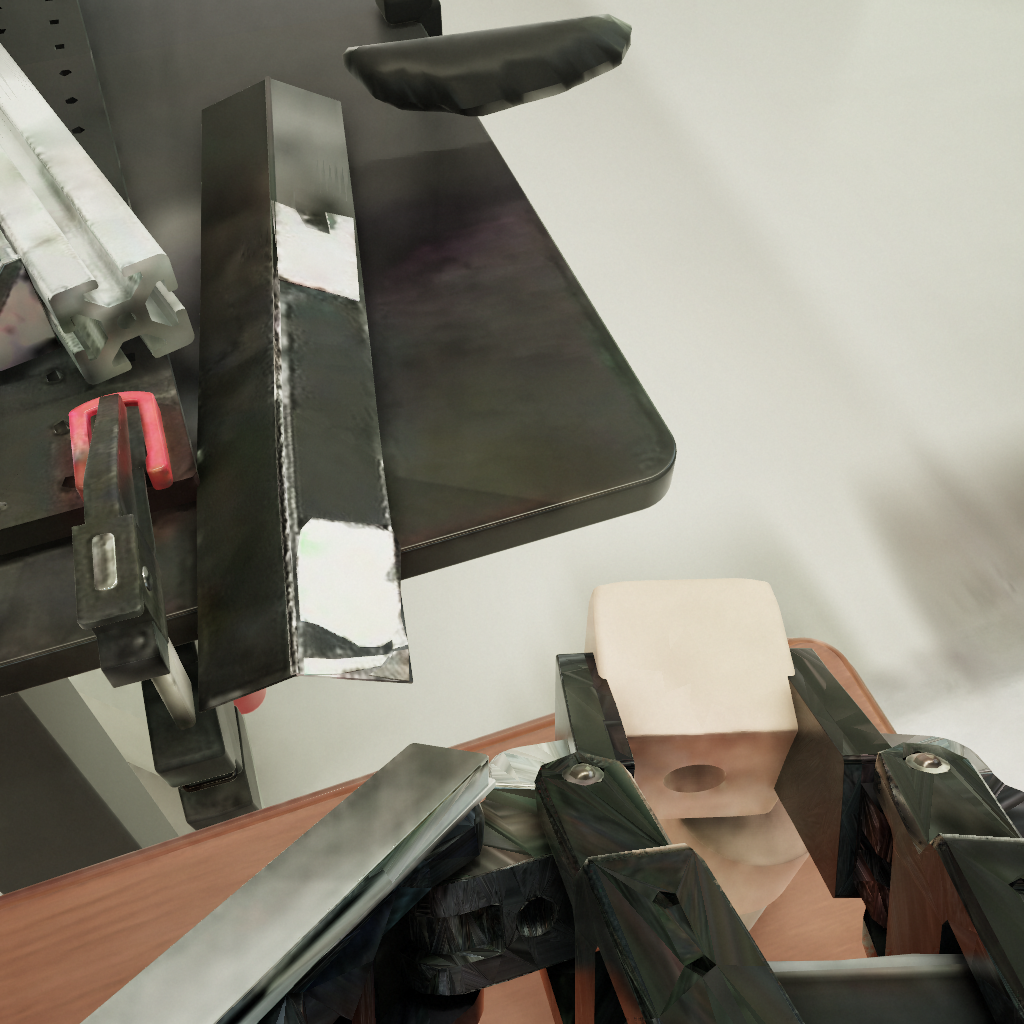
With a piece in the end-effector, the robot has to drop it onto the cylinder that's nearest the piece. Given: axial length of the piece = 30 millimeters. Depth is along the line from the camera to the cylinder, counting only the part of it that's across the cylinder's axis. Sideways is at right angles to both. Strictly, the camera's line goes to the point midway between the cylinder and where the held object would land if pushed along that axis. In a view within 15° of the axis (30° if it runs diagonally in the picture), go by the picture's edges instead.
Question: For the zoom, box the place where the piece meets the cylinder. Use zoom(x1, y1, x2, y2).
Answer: zoom(350, 440, 900, 990)
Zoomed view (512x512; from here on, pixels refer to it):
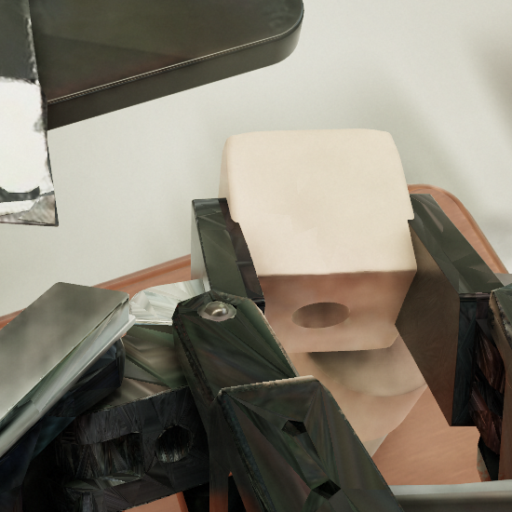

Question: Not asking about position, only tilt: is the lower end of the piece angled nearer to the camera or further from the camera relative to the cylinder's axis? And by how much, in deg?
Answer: Nearer, 2.0°

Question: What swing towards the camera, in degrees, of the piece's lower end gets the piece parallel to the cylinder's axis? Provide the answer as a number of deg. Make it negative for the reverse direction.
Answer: -2.0

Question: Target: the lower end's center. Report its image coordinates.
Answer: (299, 282)

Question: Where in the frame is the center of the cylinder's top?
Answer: (371, 317)

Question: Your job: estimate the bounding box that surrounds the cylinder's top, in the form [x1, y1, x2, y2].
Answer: [293, 247, 451, 396]

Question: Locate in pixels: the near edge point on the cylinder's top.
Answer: (348, 389)

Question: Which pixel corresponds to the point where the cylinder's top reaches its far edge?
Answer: (393, 252)

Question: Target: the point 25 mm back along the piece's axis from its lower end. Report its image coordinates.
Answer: (317, 212)

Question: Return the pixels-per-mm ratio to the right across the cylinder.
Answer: 5.6

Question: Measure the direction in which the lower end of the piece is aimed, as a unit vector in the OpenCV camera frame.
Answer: [0.00, 0.64, 0.76]

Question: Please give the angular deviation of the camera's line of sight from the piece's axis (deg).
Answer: 28.6°

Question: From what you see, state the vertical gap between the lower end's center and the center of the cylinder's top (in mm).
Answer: 2.1 mm

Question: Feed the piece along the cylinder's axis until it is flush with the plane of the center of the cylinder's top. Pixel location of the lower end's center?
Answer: (298, 287)

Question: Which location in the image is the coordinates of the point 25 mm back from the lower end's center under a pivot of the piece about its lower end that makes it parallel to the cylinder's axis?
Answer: (318, 217)

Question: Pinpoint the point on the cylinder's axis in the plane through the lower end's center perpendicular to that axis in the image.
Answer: (373, 313)

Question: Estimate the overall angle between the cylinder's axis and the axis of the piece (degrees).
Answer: 2.2°
